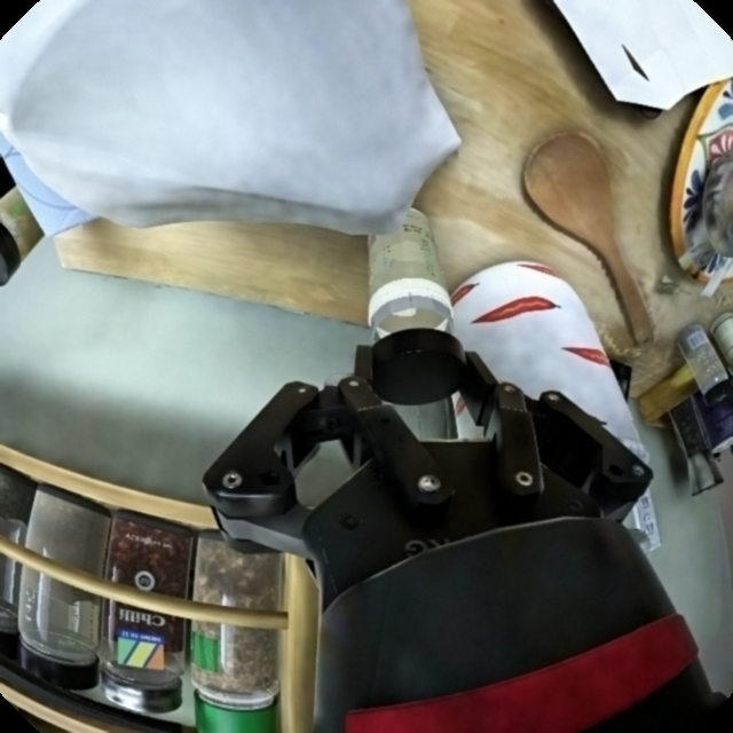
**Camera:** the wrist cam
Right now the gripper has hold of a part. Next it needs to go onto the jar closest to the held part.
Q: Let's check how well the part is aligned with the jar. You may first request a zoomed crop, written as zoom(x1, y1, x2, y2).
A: zoom(330, 260, 490, 420)
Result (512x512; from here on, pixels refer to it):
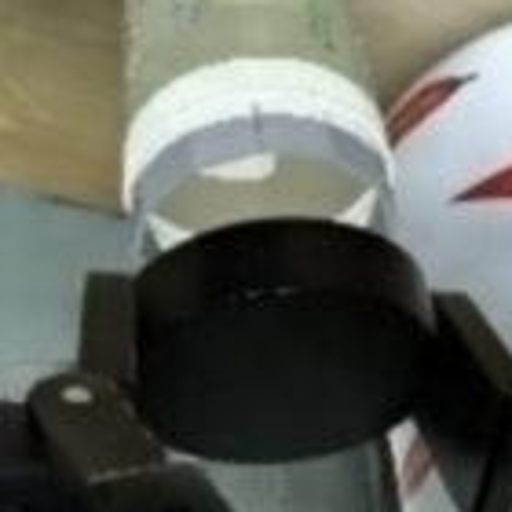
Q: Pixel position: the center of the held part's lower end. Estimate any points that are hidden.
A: (272, 320)
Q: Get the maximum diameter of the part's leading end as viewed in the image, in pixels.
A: 317 px
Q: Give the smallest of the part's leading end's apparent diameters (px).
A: 184 px
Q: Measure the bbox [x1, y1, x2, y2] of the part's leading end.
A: [114, 216, 428, 402]
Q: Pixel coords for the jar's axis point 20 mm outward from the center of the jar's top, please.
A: (276, 341)
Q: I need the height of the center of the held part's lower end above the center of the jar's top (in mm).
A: 15 mm
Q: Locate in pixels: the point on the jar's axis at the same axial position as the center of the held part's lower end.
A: (273, 313)
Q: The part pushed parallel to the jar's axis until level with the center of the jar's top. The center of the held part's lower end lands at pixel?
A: (265, 249)
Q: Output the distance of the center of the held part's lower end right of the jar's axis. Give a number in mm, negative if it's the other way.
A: 0
